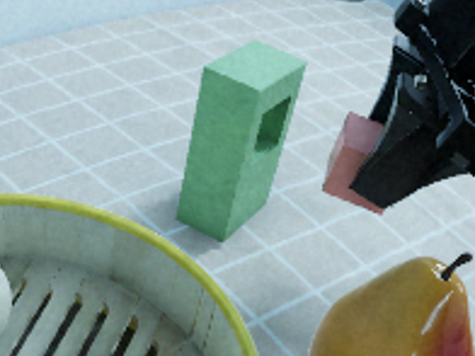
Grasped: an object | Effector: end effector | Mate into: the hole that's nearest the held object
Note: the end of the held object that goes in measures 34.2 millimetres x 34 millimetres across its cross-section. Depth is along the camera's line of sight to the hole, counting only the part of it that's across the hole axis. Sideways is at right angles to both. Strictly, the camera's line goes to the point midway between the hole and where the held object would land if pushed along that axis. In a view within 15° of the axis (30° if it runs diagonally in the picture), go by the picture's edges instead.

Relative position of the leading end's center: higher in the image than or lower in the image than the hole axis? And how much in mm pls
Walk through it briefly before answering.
Leading end at (335, 150), hole at (270, 130)
Gap along the axis ≈ 37.7 mm
Pushed straight in, it lands at (272, 119)
Its miss has a component of 10.8 px toward the top of the picture
Scale that way ≈ 1.76 px/mm
Offset = 10.8 / 1.76 = 6.1 mm
Answer: 6.1 mm higher

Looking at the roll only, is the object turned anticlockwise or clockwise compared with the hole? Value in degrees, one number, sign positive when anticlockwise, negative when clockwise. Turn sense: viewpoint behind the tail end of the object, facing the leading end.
4

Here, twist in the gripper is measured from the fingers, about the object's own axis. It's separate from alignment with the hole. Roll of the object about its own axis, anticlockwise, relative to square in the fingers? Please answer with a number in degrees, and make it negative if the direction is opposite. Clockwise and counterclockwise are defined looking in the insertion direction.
3

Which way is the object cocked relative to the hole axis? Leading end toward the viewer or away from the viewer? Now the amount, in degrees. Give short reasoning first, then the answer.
If it were straight, the object would be seen about 78° from end-on
It's seen about 96° from end-on
Its tail end leans 96 - 78 = 18° away from the viewer, so its leading end points toward the viewer
Answer: 18° toward

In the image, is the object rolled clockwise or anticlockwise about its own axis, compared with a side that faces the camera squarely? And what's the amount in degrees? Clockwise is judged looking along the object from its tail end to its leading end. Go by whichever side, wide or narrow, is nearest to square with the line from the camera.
34° anticlockwise

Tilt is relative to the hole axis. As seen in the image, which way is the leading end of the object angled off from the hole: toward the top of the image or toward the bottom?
bottom
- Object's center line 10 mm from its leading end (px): (353, 157)
